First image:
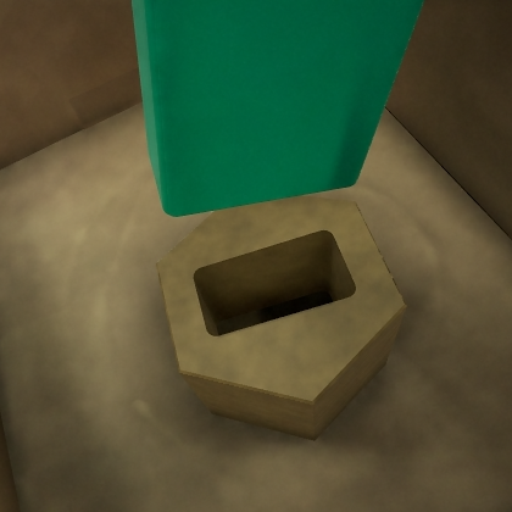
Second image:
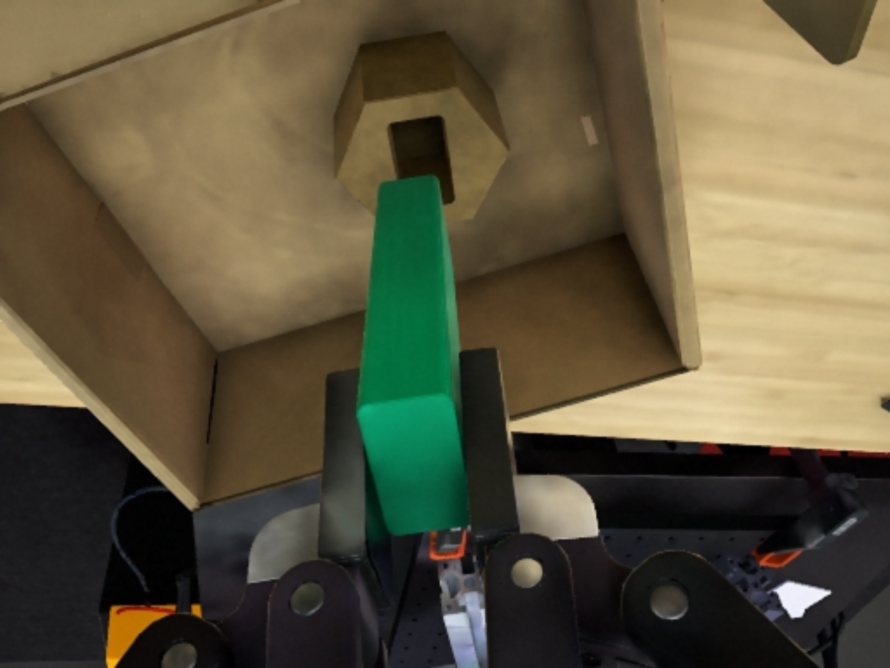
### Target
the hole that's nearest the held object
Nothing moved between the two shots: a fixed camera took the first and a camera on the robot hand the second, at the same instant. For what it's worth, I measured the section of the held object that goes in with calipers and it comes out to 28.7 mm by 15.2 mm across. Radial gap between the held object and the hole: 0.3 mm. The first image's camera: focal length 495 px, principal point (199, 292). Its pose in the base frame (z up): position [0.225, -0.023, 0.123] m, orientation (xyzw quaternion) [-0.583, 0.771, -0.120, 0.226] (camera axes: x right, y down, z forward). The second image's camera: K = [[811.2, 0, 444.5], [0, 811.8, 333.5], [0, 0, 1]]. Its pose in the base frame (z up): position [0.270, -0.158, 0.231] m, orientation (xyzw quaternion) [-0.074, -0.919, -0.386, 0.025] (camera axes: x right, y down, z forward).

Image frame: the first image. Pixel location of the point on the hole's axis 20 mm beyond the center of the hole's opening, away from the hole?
(260, 223)

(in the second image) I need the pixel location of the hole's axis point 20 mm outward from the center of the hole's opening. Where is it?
(428, 207)

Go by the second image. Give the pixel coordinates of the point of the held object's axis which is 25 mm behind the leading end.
(417, 277)

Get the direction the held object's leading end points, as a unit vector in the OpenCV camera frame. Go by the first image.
[0.00, 0.54, 0.84]

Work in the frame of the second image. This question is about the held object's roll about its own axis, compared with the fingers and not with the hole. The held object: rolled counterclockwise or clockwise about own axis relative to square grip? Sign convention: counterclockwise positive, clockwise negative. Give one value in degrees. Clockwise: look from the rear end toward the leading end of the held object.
0

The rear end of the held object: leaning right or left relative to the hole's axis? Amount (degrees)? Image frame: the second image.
3° left

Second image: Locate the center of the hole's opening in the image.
(422, 165)

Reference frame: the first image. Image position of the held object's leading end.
(250, 165)

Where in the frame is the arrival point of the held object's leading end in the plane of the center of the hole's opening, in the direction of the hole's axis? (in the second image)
(408, 165)

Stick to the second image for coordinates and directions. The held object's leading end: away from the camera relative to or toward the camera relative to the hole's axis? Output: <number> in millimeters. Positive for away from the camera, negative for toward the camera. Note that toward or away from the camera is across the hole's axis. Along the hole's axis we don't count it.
-0.5

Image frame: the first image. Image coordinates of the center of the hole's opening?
(271, 281)

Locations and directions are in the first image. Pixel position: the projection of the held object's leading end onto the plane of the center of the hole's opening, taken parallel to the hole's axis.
(268, 264)

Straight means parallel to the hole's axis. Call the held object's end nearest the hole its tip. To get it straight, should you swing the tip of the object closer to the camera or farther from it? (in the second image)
closer

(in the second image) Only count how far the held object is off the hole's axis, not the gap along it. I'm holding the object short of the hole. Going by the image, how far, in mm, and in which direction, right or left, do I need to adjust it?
3.9 mm, right

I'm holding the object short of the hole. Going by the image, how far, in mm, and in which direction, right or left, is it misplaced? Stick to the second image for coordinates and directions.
3.9 mm, left

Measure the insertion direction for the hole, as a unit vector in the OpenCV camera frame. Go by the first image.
[0.21, 0.45, 0.87]

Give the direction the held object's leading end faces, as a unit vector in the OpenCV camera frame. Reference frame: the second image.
[-0.03, -0.54, 0.84]

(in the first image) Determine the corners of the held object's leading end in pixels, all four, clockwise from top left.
(146, 146), (323, 118), (361, 186), (165, 220)

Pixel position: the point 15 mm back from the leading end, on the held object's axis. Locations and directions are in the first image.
(261, 73)

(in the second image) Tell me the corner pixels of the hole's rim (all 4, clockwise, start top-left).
(385, 123), (444, 114), (455, 202), (402, 211)

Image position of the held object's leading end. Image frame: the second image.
(416, 230)

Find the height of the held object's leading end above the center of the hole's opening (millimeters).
29.4

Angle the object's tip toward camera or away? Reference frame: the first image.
away

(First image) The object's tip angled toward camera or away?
toward
